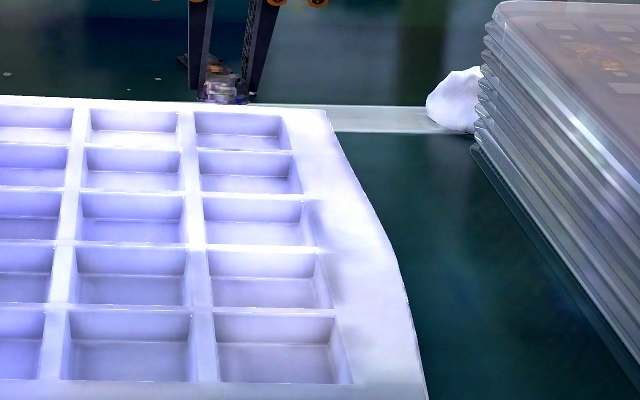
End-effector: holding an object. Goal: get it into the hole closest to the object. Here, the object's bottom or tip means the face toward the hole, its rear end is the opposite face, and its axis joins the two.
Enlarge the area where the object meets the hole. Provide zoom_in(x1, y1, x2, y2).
zoom_in(120, 0, 350, 230)
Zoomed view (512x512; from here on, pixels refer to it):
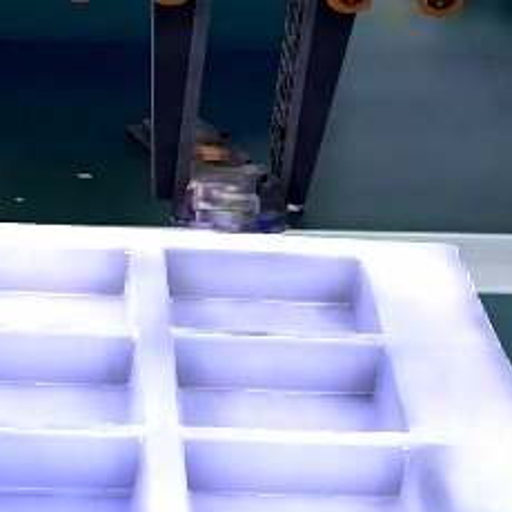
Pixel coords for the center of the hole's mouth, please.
(269, 288)
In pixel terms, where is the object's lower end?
(230, 202)
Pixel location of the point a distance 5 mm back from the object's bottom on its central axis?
(231, 181)
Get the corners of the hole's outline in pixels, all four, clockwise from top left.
(162, 246), (361, 253), (382, 333), (169, 325)
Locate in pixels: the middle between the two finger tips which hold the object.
(229, 160)
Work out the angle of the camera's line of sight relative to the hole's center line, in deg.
71 deg
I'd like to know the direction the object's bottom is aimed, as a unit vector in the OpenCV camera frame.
[-0.09, 0.92, 0.39]
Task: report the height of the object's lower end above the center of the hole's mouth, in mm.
18.6 mm
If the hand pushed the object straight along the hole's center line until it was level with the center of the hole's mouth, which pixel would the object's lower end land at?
(226, 279)
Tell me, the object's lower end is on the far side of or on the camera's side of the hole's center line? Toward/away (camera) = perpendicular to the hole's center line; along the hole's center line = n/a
far side
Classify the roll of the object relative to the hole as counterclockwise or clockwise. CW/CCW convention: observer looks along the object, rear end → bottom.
clockwise
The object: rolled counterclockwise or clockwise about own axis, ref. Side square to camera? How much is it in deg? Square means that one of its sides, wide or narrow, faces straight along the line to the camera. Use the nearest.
0 deg
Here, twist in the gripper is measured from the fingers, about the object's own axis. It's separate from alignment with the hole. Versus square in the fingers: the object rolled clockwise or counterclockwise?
clockwise
